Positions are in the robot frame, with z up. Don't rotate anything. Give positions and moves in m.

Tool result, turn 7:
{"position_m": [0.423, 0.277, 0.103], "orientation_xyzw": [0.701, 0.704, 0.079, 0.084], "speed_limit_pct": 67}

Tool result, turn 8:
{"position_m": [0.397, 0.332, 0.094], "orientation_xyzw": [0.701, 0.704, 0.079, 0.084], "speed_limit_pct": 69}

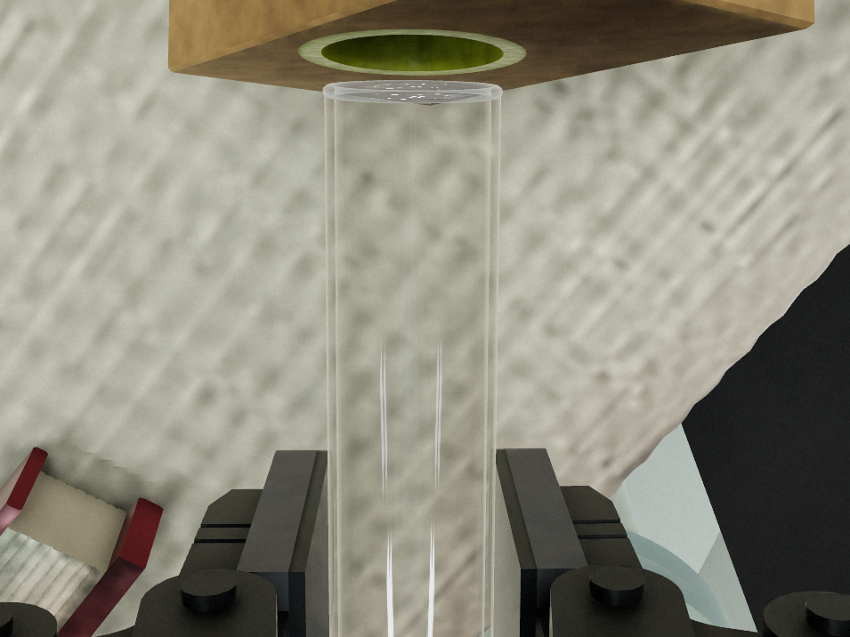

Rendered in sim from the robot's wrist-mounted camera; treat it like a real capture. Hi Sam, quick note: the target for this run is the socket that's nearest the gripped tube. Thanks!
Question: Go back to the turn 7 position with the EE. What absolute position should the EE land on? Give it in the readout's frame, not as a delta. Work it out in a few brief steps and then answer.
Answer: Now at [0.397, 0.332, 0.094]
Move by [0.026, -0.055, 0.009]
x: 0.397 + 0.026 = 0.423
y: 0.332 - 0.055 = 0.277
z: 0.094 + 0.009 = 0.103
So: [0.423, 0.277, 0.103]
